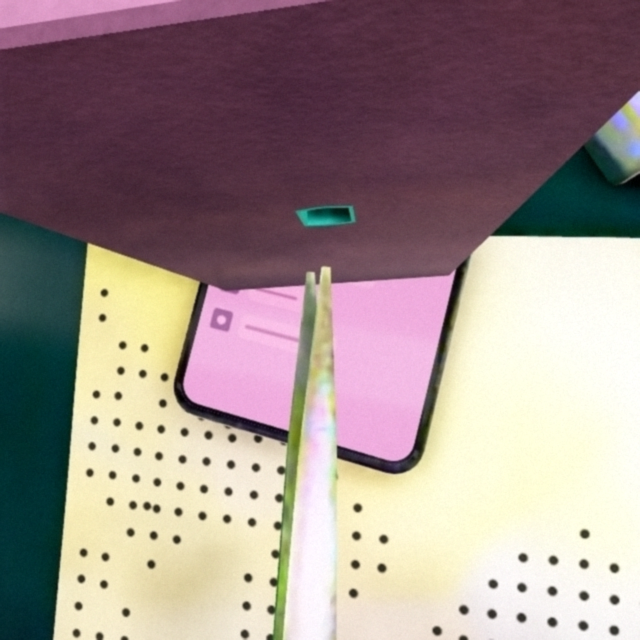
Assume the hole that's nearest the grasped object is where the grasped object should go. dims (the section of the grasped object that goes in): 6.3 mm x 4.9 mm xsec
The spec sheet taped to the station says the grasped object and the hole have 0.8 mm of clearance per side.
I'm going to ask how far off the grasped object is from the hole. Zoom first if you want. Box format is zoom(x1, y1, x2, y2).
zoom(70, 170, 420, 520)
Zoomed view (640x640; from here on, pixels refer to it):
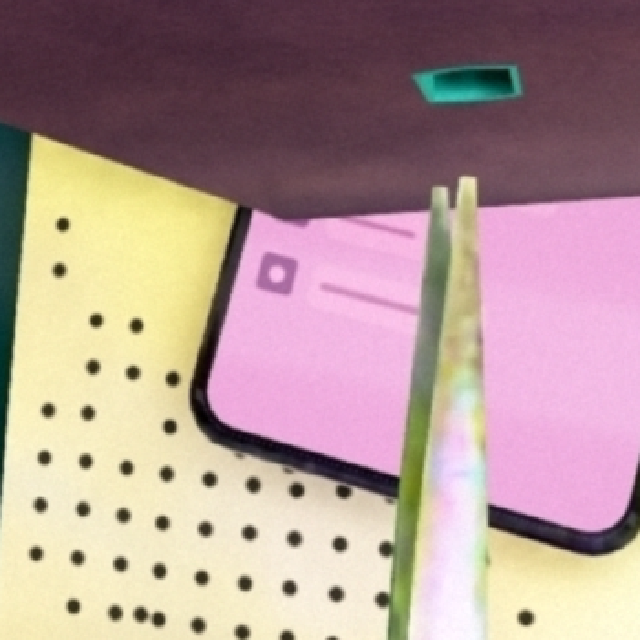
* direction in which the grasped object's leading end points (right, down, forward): [0.04, -1.00, 0.07]
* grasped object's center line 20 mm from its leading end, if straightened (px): [465, 409]
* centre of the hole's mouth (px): [469, 85]

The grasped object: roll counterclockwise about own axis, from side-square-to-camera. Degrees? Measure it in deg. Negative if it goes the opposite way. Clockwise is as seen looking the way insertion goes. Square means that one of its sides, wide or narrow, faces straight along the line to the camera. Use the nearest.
-27

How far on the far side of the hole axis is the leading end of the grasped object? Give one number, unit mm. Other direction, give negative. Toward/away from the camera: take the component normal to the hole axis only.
+10.0
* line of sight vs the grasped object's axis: 80°
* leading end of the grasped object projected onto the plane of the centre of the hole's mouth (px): [450, 118]

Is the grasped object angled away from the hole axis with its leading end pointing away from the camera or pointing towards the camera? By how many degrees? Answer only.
1° away
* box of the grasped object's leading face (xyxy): [430, 174, 478, 187]
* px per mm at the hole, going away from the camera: 3.7

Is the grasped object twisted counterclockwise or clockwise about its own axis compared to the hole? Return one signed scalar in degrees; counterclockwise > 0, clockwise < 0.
-35

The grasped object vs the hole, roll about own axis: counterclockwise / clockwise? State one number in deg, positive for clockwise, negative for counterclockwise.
+35

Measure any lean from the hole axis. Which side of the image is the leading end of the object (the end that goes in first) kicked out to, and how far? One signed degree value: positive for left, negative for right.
-5°

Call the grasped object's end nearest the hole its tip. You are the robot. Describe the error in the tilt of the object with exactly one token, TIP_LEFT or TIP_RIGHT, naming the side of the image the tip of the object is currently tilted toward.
TIP_RIGHT
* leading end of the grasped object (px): [454, 181]
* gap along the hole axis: 5.6 mm
